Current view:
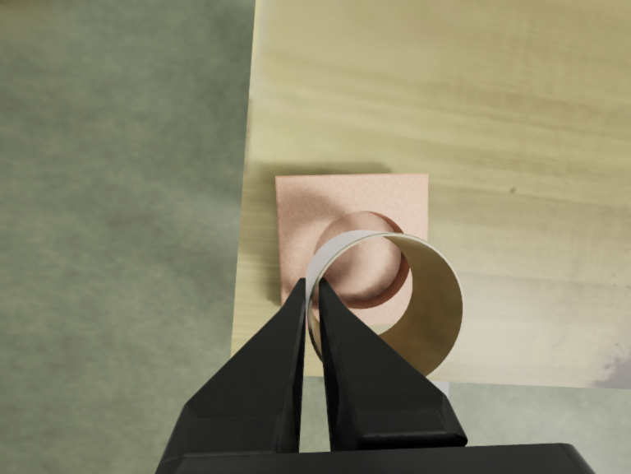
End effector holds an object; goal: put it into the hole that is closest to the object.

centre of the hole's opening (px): (362, 260)
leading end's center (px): (360, 286)
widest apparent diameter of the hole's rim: 100 px
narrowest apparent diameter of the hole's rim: 96 px
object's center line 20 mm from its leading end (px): (369, 295)
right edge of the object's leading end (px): (414, 284)
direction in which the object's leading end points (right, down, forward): [-0.08, -0.06, 1.00]
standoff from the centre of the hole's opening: 23 mm
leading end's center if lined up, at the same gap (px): (372, 267)
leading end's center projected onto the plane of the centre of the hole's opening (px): (352, 277)
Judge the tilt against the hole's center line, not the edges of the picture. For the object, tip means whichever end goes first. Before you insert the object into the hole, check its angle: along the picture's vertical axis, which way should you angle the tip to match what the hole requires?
Up
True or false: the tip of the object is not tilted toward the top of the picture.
True
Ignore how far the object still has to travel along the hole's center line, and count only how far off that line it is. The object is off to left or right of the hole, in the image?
Left
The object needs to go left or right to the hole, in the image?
Right
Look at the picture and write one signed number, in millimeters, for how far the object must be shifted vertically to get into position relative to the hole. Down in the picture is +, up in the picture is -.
-13 mm
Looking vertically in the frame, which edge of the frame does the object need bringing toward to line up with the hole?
The top edge
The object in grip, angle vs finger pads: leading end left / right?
left
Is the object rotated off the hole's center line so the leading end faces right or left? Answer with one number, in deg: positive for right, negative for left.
0
